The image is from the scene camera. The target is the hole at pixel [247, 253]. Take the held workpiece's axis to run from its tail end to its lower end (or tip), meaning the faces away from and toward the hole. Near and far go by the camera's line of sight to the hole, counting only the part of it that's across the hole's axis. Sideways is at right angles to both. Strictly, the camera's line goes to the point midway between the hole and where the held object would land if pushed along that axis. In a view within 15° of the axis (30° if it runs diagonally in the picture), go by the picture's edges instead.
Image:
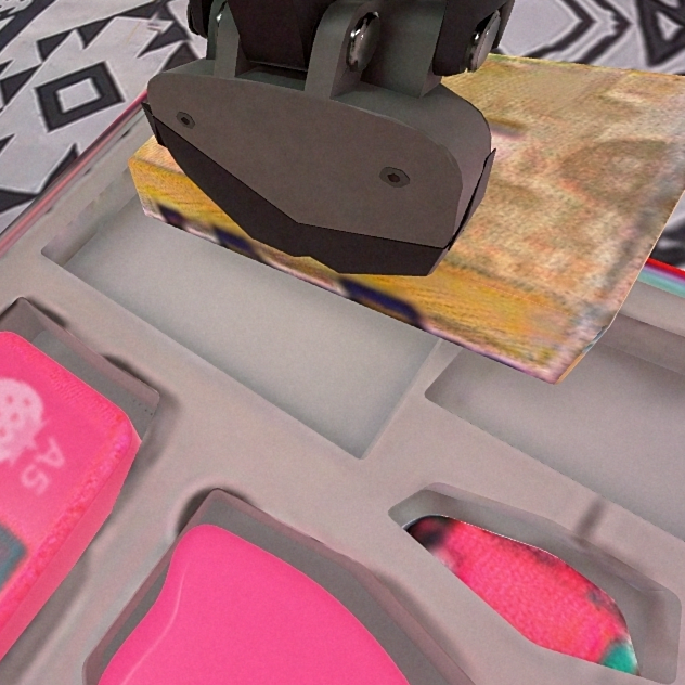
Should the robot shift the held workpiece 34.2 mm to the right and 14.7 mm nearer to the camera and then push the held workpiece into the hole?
No. That move goes the wrong way. Swing the held workpiece's tail end 8 degrees to the right and 4 degrees nearer to the camera, pivoting on its lower end. Shift the held workpiece 34.2 mm to the left and 14.7 mm nearer to the camera. Then guide it straight in.

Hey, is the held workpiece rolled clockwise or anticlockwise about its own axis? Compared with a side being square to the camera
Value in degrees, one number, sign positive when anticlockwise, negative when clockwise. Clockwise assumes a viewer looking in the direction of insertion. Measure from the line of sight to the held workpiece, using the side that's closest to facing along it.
-18

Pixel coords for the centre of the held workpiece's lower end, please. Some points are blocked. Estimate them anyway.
(376, 191)

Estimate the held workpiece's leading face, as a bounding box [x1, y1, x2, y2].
[143, 83, 680, 400]

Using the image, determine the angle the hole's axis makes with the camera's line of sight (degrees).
34

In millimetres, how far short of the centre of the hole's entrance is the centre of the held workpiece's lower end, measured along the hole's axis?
24.6 mm

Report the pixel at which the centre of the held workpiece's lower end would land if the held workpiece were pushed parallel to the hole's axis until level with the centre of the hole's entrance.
(358, 239)

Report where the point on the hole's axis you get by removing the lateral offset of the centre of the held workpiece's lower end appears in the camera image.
(251, 209)

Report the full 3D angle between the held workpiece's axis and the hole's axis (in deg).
9
